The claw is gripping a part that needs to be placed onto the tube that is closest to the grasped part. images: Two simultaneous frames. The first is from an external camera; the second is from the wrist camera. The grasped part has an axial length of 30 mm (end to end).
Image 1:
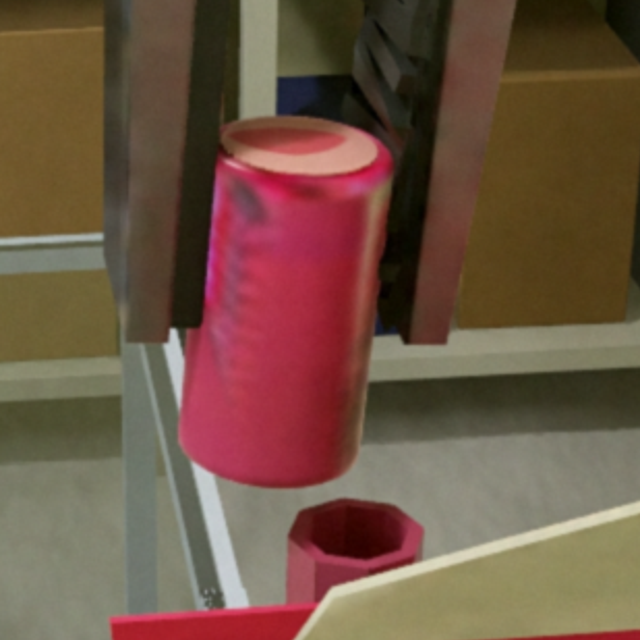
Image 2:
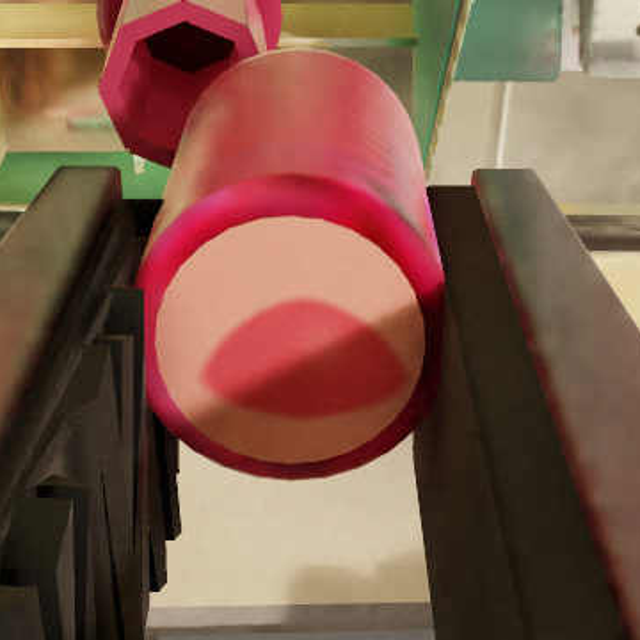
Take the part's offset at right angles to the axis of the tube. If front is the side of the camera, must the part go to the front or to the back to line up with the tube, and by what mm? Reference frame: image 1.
To the front, 2.1 mm.
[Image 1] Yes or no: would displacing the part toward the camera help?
Yes
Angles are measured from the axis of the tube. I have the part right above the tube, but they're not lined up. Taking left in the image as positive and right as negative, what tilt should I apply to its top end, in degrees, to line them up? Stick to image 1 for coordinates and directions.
4°
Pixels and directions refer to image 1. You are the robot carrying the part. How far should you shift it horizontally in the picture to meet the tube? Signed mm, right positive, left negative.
+8.4 mm
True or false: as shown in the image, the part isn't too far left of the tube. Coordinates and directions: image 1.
False
